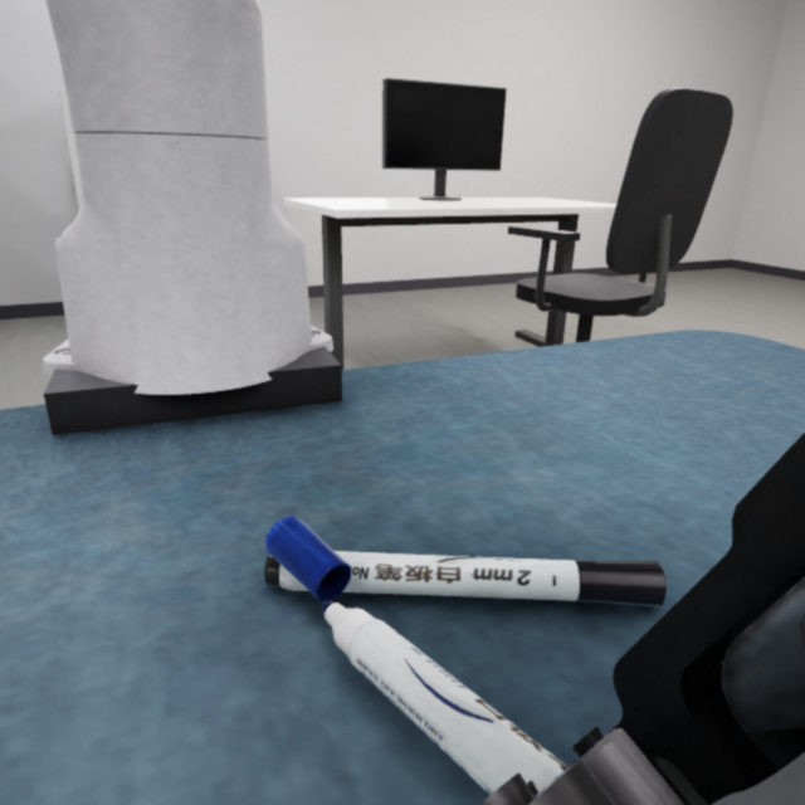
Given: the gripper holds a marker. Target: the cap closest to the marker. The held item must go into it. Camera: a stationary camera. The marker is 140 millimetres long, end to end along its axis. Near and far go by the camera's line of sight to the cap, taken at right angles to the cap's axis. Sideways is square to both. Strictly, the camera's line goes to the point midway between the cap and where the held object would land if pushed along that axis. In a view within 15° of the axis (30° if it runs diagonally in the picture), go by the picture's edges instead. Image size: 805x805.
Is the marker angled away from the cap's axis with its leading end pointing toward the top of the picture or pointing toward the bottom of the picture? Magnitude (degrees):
Down, 3°
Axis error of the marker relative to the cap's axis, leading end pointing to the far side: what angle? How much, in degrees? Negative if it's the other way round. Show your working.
If it were straight, the marker would be seen about 56° from end-on
It's seen about 41° from end-on
Its tail end leans 56 - 41 = 15° to the near side, so its leading end points to the far side
Final answer: 15
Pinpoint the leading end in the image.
(324, 604)
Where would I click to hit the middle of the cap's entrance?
(334, 582)
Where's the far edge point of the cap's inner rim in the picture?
(342, 590)
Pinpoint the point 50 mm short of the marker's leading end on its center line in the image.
(419, 686)
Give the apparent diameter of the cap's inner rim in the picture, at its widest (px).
41 px
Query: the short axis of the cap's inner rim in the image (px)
22 px
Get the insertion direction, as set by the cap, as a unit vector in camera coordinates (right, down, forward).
[-0.68, -0.38, 0.63]
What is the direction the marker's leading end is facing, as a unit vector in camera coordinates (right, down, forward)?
[-0.60, -0.17, 0.78]
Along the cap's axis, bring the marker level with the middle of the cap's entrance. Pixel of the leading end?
(319, 600)
